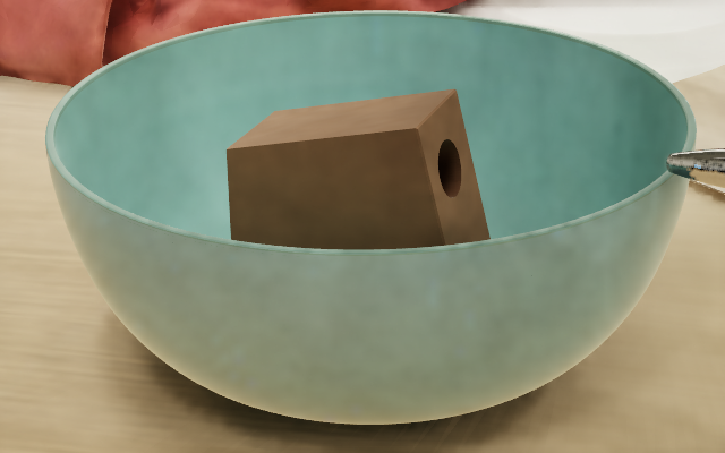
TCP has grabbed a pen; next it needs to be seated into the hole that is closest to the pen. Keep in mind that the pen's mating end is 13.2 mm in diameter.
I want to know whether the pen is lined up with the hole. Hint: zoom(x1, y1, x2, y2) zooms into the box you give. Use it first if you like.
zoom(355, 0, 725, 370)
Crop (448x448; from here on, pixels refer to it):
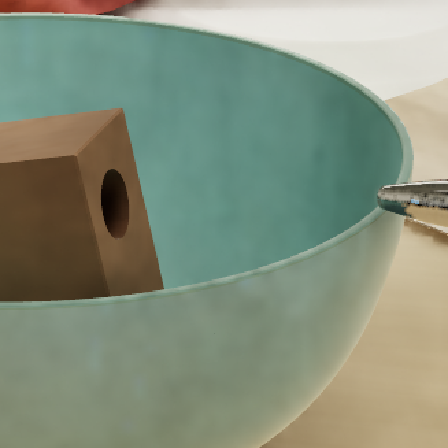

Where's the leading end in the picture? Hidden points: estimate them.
(378, 196)

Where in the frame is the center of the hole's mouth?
(115, 204)

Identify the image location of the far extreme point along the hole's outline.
(128, 202)

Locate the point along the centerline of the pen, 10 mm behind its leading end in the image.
(430, 201)

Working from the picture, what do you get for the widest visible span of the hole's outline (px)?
71

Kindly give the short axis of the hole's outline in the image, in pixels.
27

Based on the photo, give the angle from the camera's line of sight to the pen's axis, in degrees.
77

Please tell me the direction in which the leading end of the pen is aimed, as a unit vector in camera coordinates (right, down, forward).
[-0.91, -0.11, 0.40]

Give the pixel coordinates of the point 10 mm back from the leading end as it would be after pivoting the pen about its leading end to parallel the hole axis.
(430, 191)

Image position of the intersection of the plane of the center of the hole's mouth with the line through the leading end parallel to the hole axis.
(124, 220)

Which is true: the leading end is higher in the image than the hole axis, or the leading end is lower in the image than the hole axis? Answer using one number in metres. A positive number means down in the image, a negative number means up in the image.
0.0035

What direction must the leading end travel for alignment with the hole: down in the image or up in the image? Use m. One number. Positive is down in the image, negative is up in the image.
-0.0035

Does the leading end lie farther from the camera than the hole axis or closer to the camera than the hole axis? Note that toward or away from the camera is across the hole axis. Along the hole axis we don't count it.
farther

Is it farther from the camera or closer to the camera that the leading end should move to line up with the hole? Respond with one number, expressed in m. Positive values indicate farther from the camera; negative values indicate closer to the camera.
-0.0041

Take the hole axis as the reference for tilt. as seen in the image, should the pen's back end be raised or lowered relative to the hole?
it should be raised.
